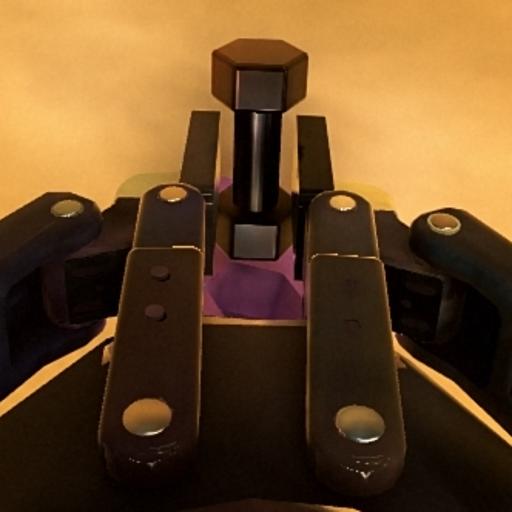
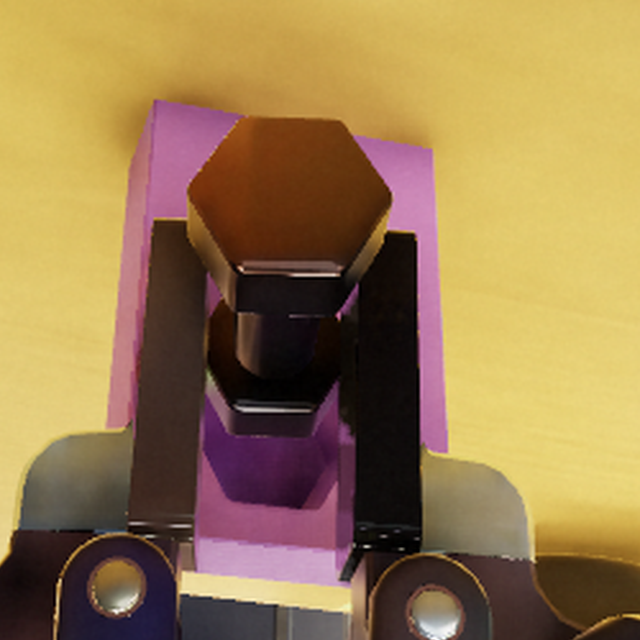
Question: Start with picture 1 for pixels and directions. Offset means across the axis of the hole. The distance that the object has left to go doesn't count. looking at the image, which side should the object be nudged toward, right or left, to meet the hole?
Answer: right
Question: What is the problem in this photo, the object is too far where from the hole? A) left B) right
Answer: A
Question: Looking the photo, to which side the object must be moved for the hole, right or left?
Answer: Right
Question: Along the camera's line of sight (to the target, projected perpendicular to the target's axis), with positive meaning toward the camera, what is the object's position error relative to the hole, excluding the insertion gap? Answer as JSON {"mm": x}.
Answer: {"mm": -1.1}
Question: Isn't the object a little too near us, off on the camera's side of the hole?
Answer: No
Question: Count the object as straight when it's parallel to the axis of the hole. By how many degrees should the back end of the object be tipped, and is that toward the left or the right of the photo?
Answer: 15°, toward the right.
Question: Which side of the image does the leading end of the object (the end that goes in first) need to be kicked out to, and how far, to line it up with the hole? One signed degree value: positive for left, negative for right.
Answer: 15°
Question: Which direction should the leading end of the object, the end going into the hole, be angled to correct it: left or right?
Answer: left
